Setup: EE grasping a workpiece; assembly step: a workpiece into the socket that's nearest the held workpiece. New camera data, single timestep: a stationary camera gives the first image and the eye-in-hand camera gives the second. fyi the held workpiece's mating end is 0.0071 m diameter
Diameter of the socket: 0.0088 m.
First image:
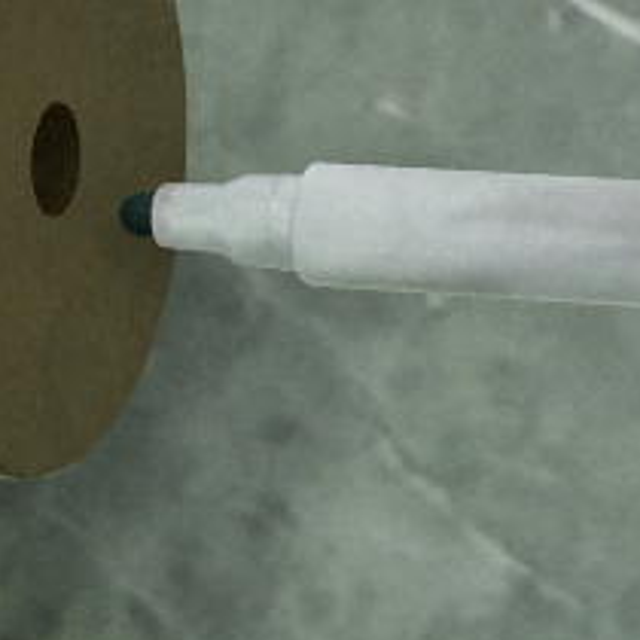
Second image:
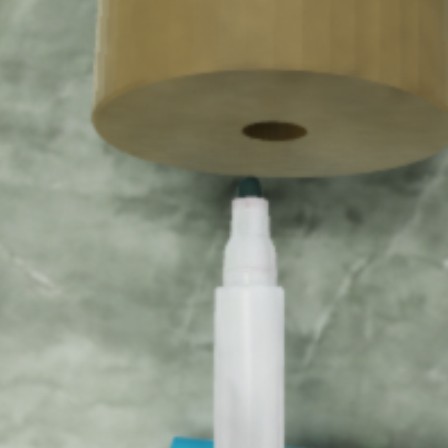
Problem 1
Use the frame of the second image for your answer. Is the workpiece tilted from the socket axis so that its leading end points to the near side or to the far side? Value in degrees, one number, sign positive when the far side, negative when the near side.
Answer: -1.3
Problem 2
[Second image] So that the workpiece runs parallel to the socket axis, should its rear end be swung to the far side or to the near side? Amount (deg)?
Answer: near side, 1.3 deg
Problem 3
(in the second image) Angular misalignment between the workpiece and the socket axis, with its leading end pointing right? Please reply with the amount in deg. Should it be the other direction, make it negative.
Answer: -1.0
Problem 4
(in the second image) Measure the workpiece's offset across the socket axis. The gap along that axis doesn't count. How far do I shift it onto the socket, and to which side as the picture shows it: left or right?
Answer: 3.1 mm to the right
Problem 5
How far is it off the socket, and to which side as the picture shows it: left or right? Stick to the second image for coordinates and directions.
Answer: 3.1 mm to the left
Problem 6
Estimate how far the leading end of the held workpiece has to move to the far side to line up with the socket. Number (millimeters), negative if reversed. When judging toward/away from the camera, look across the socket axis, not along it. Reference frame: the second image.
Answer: -2.1
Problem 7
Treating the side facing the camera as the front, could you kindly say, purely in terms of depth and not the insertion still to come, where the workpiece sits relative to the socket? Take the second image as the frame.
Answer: Behind it
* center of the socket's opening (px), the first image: x=56, y=159
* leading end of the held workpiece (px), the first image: x=120, y=212
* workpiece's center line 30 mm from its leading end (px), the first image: x=491, y=234
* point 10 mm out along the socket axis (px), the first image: x=175, y=166
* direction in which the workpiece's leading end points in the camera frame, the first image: [-0.92, -0.07, 0.39]
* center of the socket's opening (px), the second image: x=274, y=131
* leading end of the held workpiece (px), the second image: x=250, y=176
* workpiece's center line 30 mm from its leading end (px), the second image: x=249, y=395
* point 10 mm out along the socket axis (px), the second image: x=272, y=202
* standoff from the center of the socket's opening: 5.9 mm
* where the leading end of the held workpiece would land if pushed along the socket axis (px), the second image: x=251, y=135
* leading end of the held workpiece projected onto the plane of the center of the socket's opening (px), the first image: x=50, y=208
